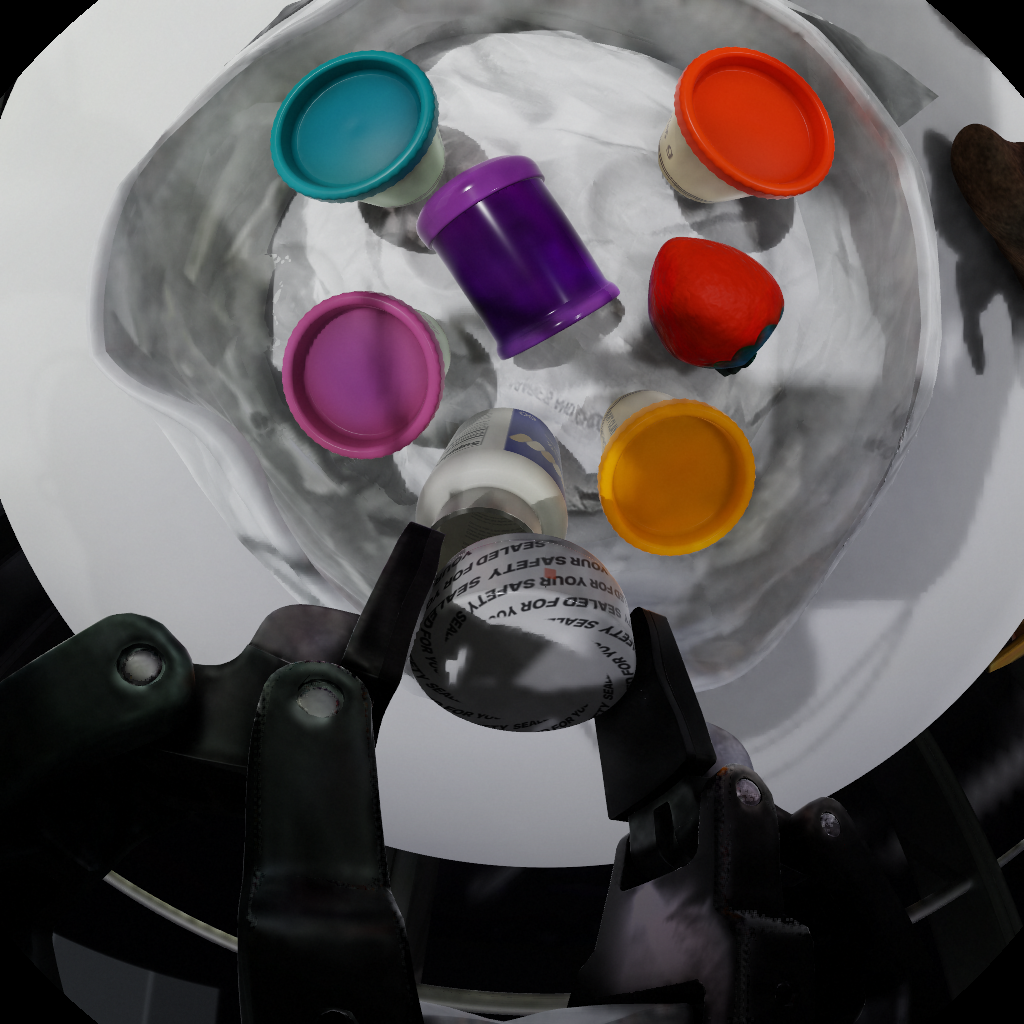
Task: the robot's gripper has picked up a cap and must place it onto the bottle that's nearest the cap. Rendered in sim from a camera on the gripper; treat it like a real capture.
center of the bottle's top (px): (482, 564)
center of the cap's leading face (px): (525, 607)
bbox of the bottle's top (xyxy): [420, 507, 545, 614]
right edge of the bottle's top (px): (545, 572)
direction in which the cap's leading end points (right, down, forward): [0.06, -0.52, 0.85]
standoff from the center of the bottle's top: 26.4 mm
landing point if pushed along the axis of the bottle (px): (528, 541)
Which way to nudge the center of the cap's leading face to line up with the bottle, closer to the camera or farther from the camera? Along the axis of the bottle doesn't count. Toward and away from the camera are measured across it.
farther
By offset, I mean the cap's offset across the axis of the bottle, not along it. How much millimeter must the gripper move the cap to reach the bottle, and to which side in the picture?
11.0 mm to the left
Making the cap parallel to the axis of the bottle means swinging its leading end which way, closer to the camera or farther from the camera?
farther
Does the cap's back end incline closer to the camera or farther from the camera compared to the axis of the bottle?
farther
